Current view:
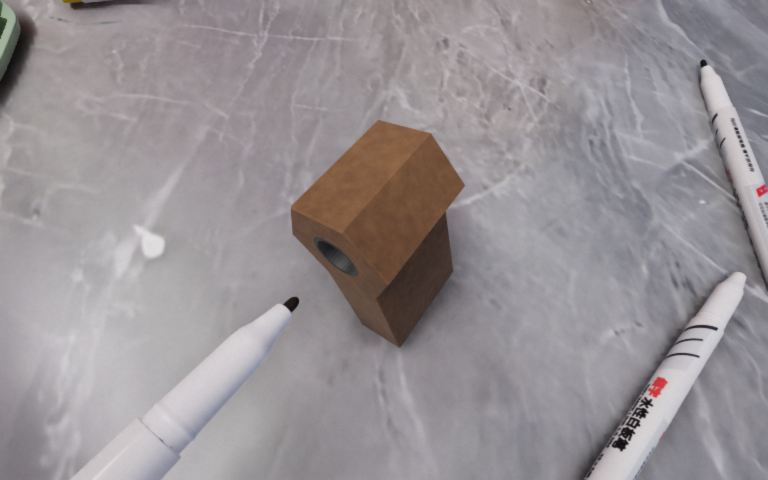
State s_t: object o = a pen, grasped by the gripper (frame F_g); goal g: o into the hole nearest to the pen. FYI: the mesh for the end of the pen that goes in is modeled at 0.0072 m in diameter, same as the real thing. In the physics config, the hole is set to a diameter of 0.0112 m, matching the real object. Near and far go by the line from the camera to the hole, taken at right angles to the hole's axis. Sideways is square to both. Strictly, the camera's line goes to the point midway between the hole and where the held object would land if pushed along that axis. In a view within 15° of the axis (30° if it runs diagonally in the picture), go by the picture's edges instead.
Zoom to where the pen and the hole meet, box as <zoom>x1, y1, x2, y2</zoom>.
<zoom>150, 210, 390, 450</zoom>
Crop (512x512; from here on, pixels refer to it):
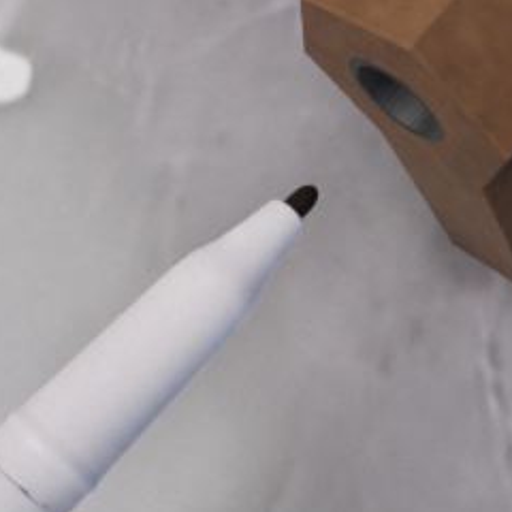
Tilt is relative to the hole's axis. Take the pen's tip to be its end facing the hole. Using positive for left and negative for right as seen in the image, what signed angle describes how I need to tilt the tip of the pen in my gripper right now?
3°
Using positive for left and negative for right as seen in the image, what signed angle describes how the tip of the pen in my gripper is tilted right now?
-3°
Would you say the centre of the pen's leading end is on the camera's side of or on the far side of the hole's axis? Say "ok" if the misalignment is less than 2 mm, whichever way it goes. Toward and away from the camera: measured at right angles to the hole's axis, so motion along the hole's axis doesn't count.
Camera's side
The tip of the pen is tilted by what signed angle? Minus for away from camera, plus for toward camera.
-12°
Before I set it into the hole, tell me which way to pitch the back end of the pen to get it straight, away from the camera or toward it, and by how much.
Away from the camera by 12°
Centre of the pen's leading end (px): (315, 187)
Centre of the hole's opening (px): (396, 100)
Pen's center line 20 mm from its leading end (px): (157, 346)
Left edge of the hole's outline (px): (357, 67)
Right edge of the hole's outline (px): (434, 134)
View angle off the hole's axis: 74°
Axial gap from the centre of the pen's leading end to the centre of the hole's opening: 13.1 mm
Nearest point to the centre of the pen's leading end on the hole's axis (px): (315, 192)
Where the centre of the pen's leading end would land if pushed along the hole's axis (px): (398, 93)
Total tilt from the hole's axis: 13°
